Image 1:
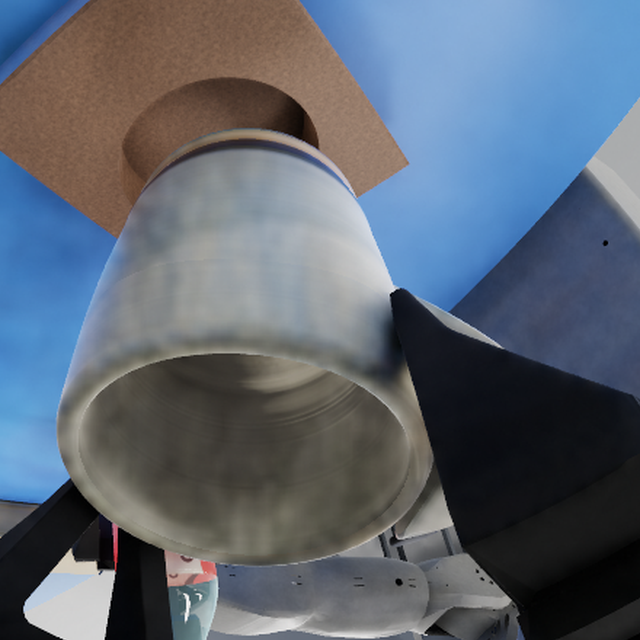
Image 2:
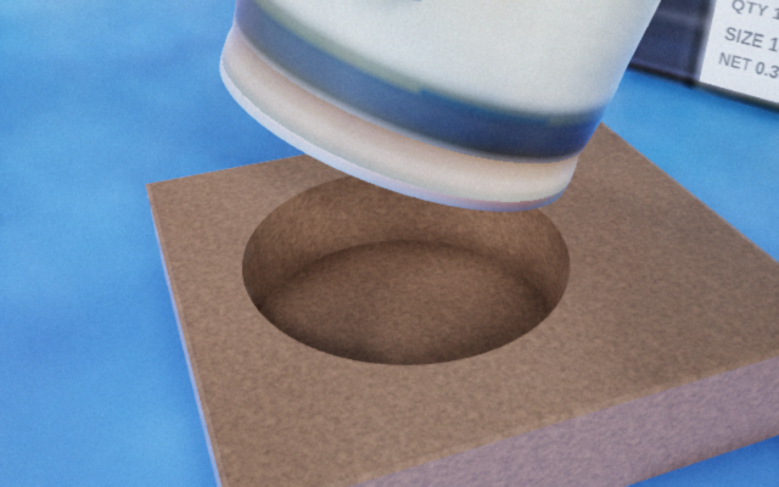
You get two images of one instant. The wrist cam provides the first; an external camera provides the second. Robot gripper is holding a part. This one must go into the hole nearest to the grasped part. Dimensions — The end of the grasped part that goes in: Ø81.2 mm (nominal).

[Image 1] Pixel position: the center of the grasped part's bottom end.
(247, 238)
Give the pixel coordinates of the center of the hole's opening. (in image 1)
(220, 167)
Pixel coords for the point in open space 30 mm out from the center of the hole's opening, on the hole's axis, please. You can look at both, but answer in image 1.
(231, 217)
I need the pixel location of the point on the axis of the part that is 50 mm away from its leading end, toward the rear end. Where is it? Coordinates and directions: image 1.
(244, 326)
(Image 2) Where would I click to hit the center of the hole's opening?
(405, 252)
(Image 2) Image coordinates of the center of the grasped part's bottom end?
(399, 113)
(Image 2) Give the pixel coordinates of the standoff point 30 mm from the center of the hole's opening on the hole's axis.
(405, 147)
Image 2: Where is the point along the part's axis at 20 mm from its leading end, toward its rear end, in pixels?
(430, 28)
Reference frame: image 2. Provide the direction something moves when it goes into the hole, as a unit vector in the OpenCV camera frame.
[0.01, 0.82, 0.58]
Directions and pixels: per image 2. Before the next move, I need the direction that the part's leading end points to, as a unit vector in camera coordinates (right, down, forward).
[-0.32, 0.82, 0.47]
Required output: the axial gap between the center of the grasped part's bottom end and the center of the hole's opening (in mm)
41 mm
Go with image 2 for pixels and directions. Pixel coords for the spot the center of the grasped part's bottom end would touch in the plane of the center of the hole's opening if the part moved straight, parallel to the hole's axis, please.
(399, 261)
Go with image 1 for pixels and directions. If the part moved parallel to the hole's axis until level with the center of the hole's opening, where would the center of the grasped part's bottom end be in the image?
(230, 166)
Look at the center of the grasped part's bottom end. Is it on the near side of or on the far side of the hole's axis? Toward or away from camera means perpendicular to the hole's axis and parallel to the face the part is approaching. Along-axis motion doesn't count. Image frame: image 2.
Near side
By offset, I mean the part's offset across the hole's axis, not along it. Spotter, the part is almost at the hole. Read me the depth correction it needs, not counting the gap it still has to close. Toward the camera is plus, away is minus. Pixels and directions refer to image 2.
-4 mm
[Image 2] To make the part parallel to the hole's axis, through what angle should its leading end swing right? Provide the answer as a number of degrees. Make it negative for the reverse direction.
20
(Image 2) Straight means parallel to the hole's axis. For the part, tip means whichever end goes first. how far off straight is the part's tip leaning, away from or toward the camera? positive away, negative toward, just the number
-6°
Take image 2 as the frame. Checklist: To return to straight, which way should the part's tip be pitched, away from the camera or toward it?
The tip should be pitched 6° away from the camera.
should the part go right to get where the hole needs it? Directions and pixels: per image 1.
no
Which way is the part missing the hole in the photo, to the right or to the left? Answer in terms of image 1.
It's missing it to the right.
